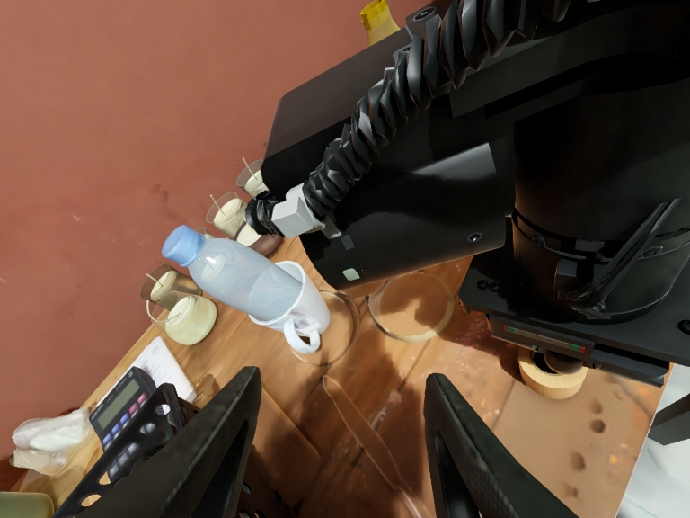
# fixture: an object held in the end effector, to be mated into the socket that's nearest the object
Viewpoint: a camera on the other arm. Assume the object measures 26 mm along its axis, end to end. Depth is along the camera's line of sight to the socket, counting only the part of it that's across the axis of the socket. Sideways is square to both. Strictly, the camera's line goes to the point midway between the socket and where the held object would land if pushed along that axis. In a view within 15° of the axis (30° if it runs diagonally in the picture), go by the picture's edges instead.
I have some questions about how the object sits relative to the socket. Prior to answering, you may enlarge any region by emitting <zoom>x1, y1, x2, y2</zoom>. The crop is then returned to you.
<zoom>500, 320, 610, 430</zoom>
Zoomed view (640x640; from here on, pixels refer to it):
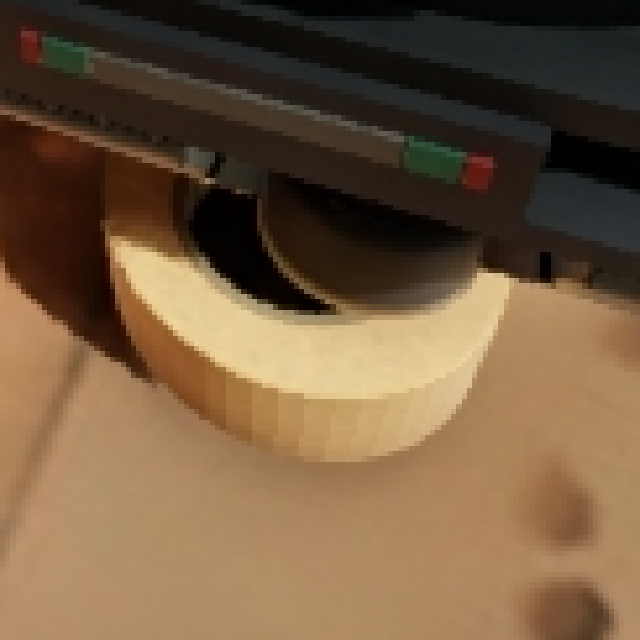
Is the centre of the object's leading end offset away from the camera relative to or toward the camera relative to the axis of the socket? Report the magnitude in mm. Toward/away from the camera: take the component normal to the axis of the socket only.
toward, 0.1 mm
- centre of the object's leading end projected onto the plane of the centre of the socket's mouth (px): (364, 238)
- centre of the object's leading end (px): (365, 232)
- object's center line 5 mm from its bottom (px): (369, 215)
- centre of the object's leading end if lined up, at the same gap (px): (295, 213)
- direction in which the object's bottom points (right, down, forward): [0.40, 0.65, 0.65]
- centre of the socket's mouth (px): (294, 219)
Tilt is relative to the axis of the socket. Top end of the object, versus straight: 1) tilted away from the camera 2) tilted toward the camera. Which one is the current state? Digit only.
1
